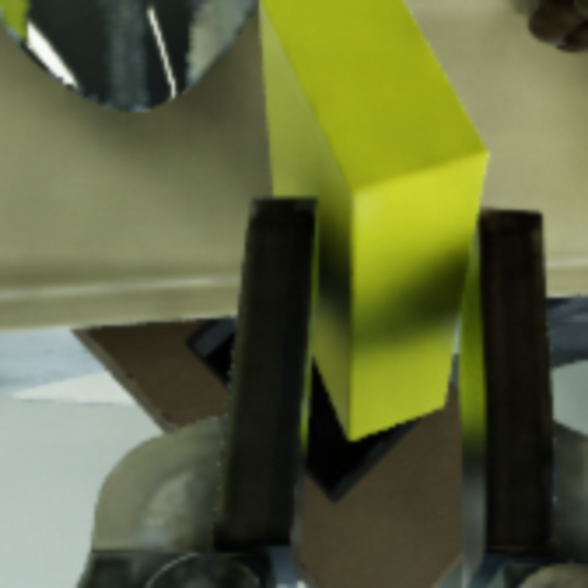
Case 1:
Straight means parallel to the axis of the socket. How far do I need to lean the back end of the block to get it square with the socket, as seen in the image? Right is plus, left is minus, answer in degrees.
7°
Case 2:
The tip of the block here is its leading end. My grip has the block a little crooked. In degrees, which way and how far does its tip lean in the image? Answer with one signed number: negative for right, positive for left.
-7°
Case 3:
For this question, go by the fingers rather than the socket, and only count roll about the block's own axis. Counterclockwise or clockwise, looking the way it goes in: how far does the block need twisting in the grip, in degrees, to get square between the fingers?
clockwise, 23 degrees
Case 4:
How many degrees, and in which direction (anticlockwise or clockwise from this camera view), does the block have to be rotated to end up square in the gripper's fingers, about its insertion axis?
23°, clockwise
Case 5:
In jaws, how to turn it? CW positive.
+23°
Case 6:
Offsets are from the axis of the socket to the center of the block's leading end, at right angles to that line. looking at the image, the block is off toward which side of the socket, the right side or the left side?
the right side
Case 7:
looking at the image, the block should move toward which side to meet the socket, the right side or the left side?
the left side
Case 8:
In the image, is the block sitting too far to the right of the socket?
Yes
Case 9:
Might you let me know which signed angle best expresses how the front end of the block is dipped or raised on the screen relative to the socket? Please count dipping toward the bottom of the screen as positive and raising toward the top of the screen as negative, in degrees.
+17°
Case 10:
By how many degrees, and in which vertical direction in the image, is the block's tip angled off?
17° down
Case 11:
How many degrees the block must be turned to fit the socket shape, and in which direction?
24° counterclockwise
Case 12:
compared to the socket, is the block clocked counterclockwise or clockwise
clockwise
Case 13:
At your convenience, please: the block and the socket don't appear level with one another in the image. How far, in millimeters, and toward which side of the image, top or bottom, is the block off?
Toward the top, 2 mm
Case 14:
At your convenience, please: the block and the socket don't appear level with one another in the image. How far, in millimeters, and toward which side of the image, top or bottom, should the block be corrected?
Toward the bottom, 2 mm
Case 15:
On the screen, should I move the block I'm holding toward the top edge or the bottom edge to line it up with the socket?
bottom
